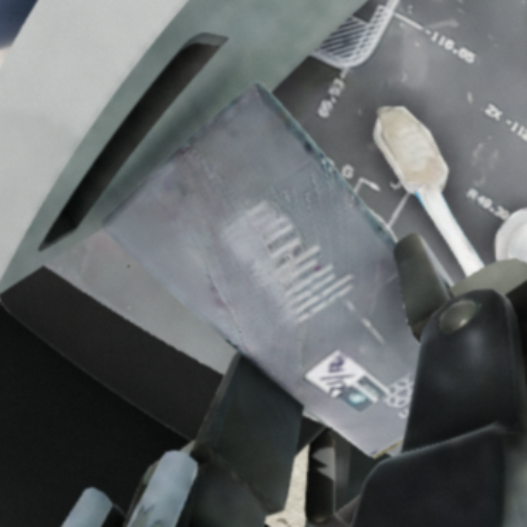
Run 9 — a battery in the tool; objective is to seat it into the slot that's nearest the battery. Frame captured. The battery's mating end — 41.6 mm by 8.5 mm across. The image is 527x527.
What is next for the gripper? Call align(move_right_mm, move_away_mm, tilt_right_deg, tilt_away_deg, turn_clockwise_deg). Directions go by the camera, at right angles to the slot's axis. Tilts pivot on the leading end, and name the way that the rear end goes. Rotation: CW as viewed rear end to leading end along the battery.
align(-7.0, -12.5, 0, -12, -11)

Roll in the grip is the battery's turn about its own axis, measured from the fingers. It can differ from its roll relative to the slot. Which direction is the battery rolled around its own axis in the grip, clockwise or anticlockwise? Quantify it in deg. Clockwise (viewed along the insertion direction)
7° clockwise

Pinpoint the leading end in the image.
[171, 150]

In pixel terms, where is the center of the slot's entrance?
[117, 152]

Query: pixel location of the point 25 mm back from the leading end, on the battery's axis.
[259, 242]

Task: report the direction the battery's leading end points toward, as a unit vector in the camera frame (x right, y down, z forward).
[-0.65, -0.68, -0.33]

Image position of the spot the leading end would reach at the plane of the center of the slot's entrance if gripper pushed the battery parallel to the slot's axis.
[159, 137]
